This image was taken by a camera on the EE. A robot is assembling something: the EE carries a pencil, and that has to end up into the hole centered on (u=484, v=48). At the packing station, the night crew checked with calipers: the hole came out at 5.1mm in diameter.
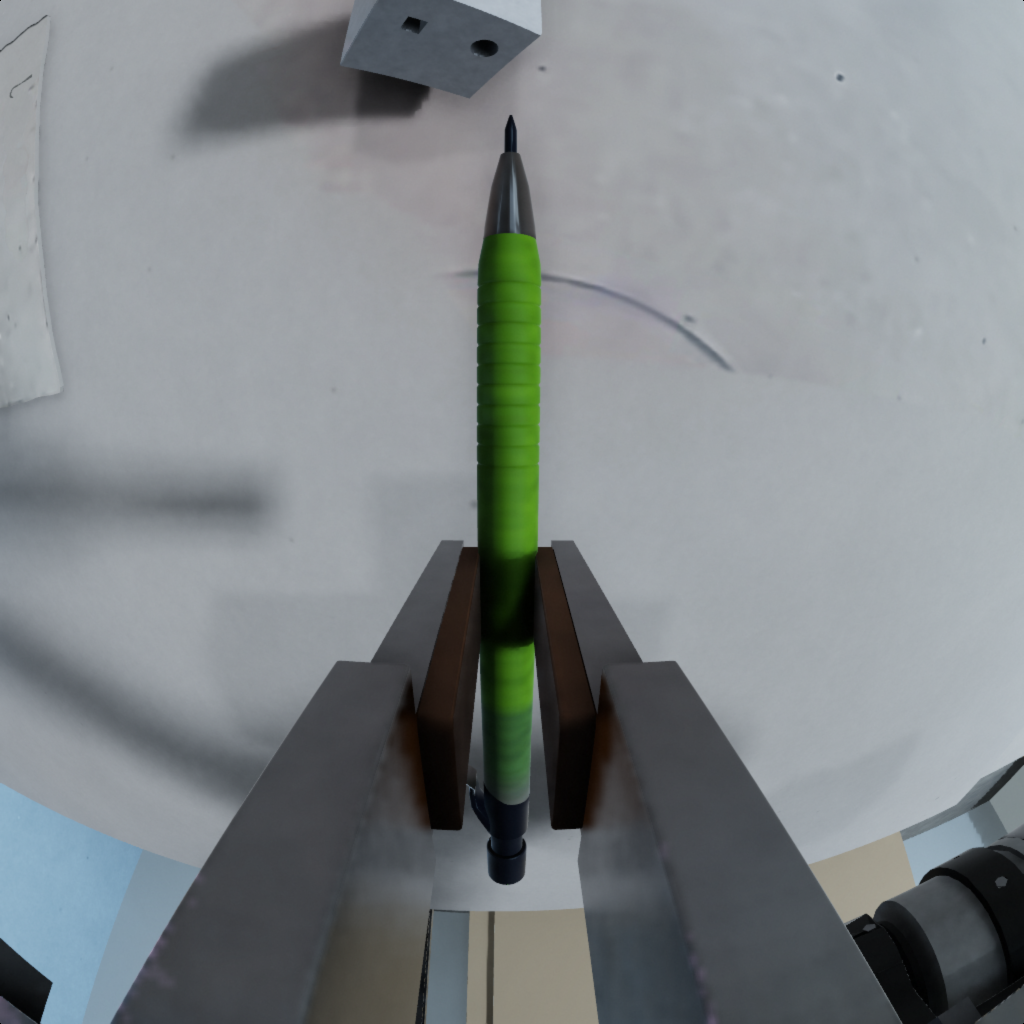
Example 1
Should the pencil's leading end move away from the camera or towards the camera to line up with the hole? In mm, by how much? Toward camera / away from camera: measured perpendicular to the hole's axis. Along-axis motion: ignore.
Away, 1.9 mm

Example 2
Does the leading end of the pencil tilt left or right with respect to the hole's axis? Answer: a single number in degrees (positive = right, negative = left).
0

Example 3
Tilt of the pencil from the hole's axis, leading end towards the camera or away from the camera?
Towards

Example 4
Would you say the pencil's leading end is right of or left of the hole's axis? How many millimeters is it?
Right, 4.8 mm

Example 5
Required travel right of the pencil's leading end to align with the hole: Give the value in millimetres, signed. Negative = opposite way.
-4.8
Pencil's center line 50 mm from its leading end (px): (506, 413)
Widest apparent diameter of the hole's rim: 28 px
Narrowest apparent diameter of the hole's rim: 17 px
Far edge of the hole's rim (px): (484, 57)
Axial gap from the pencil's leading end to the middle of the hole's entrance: 18.4 mm
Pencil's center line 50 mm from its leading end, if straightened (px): (508, 413)
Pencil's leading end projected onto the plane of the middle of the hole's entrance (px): (511, 42)
